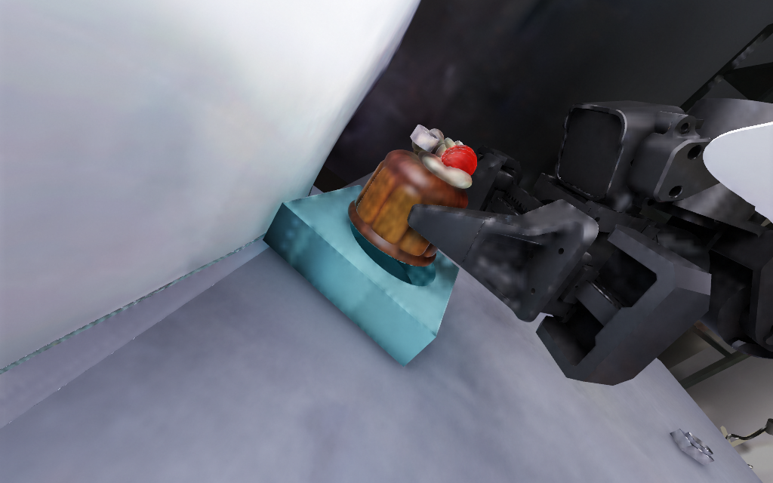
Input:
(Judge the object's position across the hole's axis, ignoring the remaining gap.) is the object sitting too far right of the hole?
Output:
no

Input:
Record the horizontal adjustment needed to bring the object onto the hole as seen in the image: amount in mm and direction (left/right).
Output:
6.7 mm right

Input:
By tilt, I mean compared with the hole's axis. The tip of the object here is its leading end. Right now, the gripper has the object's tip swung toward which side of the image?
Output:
Right
